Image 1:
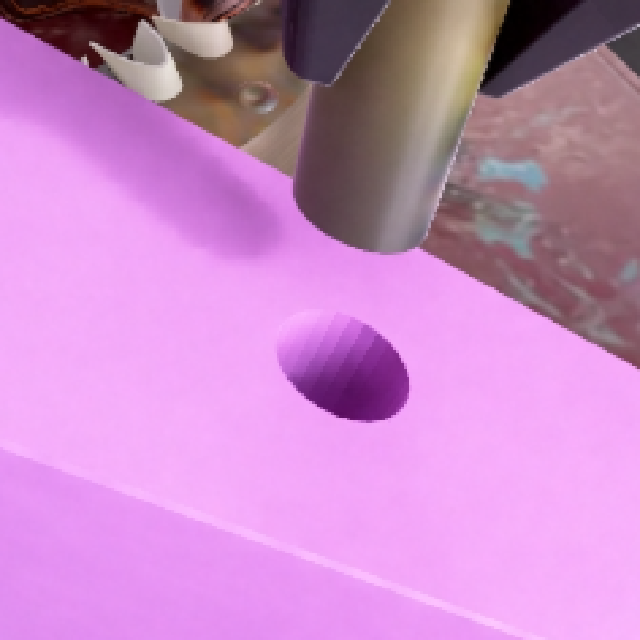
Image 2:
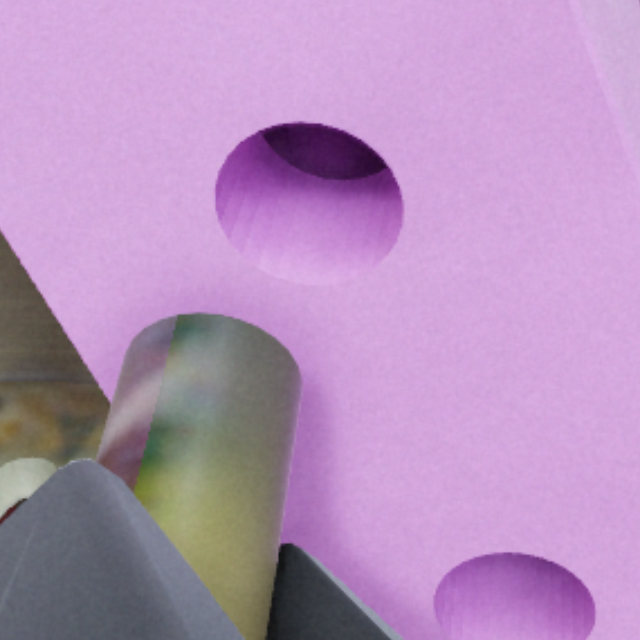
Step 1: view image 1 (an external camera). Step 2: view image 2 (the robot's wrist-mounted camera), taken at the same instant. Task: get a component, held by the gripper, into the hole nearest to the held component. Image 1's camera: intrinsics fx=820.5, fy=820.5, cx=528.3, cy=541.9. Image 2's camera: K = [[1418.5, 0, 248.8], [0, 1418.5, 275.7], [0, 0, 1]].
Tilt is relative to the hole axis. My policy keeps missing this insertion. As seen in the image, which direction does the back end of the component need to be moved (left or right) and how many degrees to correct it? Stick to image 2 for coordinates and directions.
Left, 4 degrees
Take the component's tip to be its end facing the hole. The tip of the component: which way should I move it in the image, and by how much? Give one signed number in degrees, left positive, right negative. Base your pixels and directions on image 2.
-4°
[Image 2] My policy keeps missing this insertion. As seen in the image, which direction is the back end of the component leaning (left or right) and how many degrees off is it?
Right, 4 degrees
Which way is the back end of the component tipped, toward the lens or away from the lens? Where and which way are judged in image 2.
Away from the lens
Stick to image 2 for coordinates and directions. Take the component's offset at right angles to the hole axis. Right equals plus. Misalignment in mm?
-3.1 mm
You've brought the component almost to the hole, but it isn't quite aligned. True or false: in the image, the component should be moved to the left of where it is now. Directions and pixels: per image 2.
False
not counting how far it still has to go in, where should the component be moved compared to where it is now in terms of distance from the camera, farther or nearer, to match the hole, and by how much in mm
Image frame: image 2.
nearer, 8.6 mm
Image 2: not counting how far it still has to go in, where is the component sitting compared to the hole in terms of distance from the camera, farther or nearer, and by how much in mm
farther, 8.6 mm
